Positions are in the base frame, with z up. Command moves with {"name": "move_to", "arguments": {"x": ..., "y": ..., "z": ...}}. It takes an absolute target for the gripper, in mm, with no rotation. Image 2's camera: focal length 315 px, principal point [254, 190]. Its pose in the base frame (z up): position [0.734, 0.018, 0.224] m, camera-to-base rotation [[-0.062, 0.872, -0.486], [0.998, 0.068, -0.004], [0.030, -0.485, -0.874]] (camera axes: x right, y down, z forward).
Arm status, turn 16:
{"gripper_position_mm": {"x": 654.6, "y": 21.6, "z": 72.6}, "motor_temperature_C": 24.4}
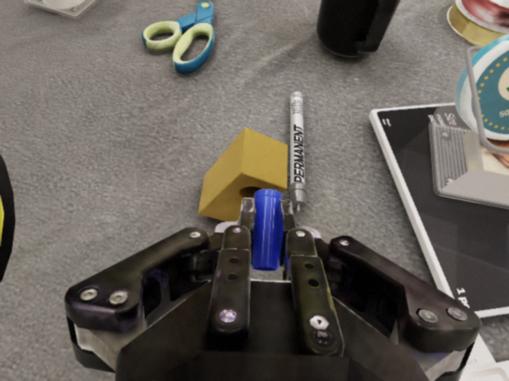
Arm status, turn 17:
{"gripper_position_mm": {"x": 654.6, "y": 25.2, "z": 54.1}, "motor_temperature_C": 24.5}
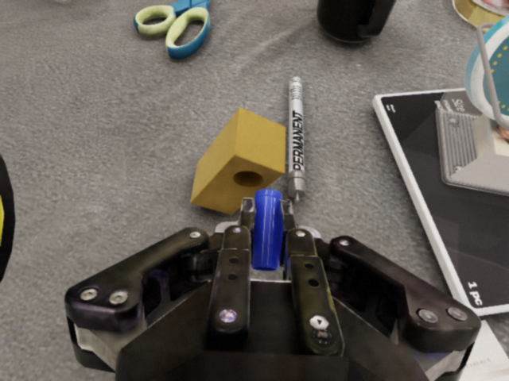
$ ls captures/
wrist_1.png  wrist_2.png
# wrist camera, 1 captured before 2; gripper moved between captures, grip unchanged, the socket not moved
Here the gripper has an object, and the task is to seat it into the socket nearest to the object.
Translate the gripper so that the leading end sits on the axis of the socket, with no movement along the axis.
{"name": "move_to", "arguments": {"x": 654.6, "y": 12.2, "z": 53.7}}
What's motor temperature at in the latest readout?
24.5 C
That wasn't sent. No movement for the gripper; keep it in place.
{"name": "move_to", "arguments": {"x": 654.6, "y": 25.2, "z": 54.1}}
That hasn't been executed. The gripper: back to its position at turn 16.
{"name": "move_to", "arguments": {"x": 654.6, "y": 21.6, "z": 72.6}}
